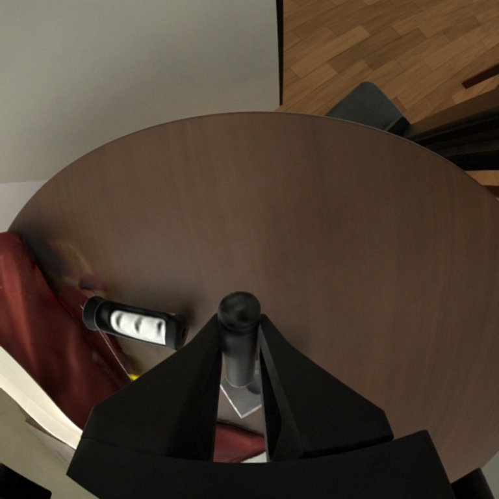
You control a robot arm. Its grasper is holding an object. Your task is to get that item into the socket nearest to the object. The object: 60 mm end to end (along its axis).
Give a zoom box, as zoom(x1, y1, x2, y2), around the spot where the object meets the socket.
zoom(180, 300, 290, 410)
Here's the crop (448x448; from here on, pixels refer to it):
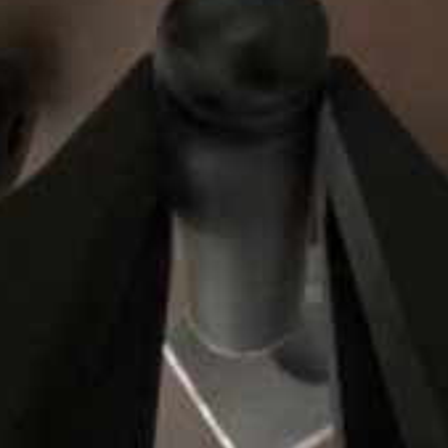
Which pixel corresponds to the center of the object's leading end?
[243, 316]
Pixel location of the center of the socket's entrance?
[321, 333]
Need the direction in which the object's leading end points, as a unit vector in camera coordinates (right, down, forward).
[-0.02, 0.85, 0.52]
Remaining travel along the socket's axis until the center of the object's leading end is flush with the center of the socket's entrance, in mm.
Unclear from nearly end-on: roughly 19 to 37 mm. A side view would help.
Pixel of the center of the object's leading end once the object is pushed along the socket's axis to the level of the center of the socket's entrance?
[246, 351]
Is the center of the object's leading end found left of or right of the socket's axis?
Left
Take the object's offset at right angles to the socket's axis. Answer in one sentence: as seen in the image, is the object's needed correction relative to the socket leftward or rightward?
Its needed correction is rightward.
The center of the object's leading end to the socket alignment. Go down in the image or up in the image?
Up
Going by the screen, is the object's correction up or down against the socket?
The correction is up on the screen.
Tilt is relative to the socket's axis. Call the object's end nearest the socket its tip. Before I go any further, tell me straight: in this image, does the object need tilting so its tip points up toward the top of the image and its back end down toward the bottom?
Yes
